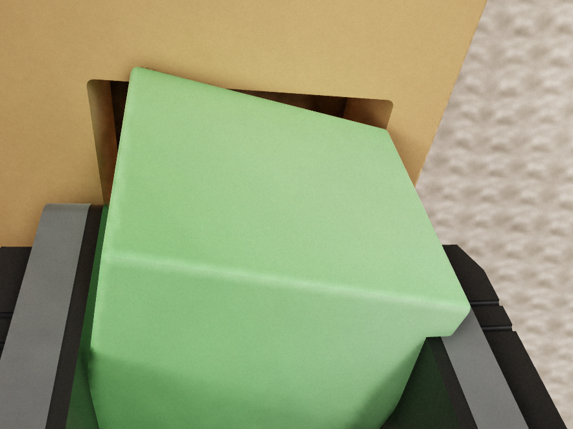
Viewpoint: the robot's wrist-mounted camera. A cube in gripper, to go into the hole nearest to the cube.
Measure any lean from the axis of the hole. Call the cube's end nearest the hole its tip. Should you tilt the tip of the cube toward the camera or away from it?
toward
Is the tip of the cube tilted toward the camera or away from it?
away
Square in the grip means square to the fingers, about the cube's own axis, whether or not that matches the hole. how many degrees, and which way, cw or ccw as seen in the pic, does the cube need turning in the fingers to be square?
12° ccw
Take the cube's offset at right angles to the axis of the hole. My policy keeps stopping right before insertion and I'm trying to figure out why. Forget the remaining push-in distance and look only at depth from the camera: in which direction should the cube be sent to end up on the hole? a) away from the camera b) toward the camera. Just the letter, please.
a
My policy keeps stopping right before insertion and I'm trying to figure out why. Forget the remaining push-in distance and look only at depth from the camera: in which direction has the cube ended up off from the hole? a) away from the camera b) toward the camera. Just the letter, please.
b
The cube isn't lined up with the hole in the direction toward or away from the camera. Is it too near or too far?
Too near
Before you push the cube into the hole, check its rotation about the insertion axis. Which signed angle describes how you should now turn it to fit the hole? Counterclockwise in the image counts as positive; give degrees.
+11°
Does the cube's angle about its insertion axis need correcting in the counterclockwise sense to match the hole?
Yes.
